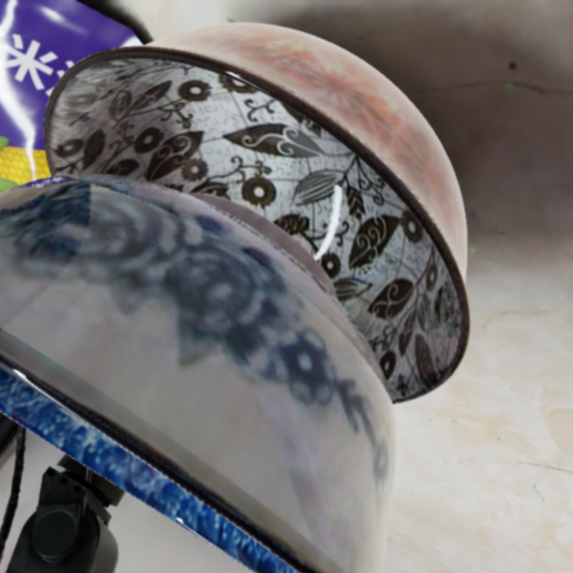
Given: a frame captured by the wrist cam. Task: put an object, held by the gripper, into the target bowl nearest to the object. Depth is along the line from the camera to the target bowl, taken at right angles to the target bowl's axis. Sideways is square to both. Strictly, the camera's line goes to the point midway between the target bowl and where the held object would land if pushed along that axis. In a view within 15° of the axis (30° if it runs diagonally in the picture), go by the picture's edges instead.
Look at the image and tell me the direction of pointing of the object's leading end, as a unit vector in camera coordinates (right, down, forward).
[0.50, -0.77, 0.40]

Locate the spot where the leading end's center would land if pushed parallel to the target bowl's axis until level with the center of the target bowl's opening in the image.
(259, 252)

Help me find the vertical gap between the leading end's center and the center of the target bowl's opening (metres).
0.004 m

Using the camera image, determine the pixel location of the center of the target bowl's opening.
(239, 266)

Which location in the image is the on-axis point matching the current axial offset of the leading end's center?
(231, 277)

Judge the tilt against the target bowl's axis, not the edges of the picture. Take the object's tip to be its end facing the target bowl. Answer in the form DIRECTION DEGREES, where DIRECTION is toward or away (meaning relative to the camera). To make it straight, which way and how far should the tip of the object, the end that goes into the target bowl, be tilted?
away 6

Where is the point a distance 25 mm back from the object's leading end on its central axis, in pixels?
(192, 349)

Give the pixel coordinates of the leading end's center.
(250, 264)

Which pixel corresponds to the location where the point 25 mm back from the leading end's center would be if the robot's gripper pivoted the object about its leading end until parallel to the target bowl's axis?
(194, 346)

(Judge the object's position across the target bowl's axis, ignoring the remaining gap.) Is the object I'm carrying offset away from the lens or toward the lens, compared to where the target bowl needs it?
It's offset toward the lens.

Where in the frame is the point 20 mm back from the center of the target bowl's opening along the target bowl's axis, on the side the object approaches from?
(197, 325)

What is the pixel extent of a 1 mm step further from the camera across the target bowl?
2.0
